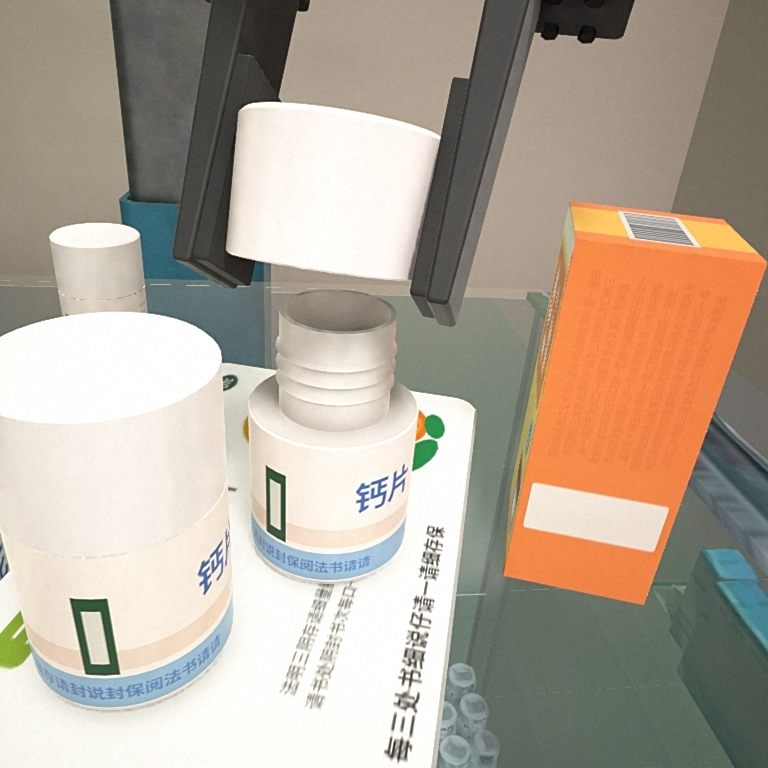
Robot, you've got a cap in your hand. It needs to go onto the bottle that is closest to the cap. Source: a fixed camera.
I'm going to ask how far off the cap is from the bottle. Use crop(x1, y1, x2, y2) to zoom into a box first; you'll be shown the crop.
crop(90, 0, 510, 420)
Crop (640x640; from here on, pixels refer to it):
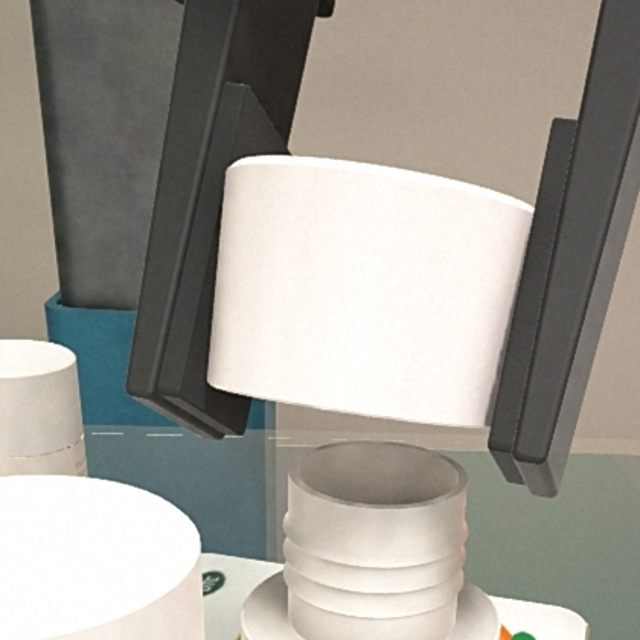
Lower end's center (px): (362, 404)
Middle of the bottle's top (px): (378, 471)
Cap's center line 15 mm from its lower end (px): (377, 287)
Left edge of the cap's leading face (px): (208, 382)
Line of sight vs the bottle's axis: 68°
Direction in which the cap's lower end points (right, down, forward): [-0.15, 0.96, 0.22]
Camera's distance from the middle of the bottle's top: 14.7 cm
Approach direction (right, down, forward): [-0.07, 0.88, 0.47]
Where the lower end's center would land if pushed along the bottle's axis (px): (359, 491)
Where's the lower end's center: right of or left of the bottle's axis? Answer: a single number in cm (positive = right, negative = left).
-0.26
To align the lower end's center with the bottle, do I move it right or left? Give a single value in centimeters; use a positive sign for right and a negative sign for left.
0.26
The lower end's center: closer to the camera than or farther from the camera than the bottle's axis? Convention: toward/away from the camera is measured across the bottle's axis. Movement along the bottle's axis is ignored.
Closer
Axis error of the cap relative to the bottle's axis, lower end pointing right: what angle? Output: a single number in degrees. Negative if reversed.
-5
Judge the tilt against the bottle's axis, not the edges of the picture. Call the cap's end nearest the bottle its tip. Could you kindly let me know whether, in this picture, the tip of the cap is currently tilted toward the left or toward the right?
The tip is tilted toward the left.
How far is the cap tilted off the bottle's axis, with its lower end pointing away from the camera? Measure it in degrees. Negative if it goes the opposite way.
-15
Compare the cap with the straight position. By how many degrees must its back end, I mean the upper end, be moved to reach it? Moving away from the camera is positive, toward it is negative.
-15°
